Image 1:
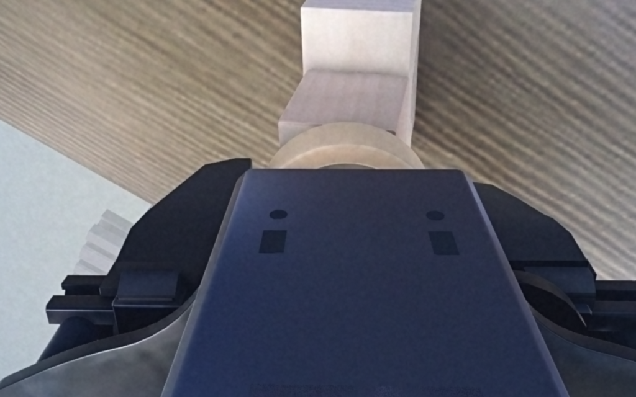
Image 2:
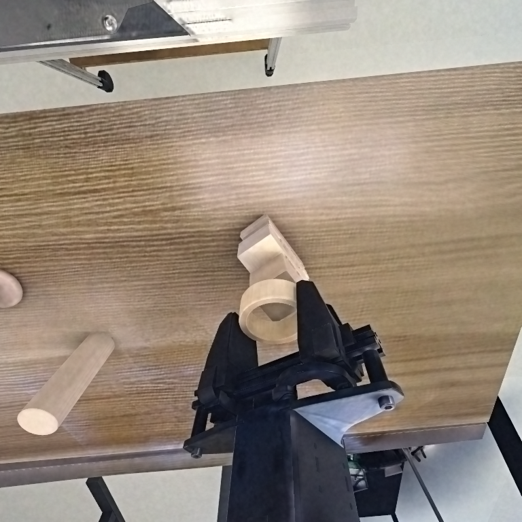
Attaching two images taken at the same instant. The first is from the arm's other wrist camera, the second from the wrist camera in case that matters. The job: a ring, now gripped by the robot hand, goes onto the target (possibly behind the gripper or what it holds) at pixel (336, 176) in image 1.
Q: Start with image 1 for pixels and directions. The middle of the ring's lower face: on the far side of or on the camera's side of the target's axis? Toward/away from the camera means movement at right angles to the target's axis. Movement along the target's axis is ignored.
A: far side
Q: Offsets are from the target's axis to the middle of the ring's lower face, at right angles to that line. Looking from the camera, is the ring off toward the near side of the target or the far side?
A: Far side
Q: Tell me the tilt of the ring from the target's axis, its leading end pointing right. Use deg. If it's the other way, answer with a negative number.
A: -8
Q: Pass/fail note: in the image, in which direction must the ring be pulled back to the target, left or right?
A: Left
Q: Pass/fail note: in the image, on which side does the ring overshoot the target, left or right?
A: Right
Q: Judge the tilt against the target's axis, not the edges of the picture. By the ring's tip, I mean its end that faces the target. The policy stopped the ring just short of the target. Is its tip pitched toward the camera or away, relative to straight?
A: Its tip is pitched away from the camera.
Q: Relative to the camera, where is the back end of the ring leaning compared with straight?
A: Toward the camera
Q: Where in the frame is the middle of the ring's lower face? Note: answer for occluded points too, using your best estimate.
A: [344, 204]
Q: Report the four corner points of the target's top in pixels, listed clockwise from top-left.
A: [276, 120], [398, 130], [392, 229], [283, 216]
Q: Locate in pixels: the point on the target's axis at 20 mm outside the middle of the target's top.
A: [318, 226]
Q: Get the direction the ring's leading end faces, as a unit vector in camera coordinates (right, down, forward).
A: [0.03, -0.42, 0.91]
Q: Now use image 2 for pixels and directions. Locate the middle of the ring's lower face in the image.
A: [274, 304]
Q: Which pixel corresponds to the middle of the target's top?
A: [280, 298]
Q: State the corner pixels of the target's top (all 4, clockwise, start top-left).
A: [248, 294], [286, 269], [311, 302], [274, 324]
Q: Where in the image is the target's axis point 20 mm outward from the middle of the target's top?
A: [283, 316]
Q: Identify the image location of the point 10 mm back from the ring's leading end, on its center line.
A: [274, 316]
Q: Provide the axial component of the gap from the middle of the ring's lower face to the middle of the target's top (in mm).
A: 7.1
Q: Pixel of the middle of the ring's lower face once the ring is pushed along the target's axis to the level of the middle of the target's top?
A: [273, 298]
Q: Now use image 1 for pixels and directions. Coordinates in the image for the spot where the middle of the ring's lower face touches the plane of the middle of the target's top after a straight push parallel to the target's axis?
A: [350, 187]
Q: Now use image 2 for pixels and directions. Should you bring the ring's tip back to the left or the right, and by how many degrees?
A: The left, 5°
